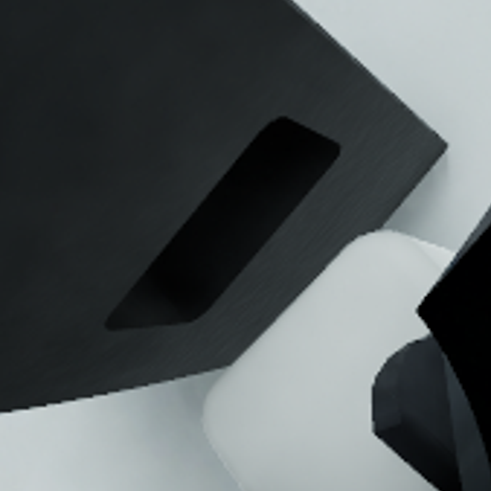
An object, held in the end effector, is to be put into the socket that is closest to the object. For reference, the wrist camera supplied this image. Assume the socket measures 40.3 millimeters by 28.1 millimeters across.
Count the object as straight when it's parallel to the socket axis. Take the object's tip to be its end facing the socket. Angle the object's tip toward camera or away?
toward
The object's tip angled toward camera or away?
away
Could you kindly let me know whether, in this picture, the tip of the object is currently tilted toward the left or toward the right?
The tip is tilted toward the right.
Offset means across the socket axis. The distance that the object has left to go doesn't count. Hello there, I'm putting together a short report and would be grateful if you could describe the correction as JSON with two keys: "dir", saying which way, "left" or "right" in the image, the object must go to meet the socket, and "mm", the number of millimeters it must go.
{"dir": "left", "mm": 0.7}
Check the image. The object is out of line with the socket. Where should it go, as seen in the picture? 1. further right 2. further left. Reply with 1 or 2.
2
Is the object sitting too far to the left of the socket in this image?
No
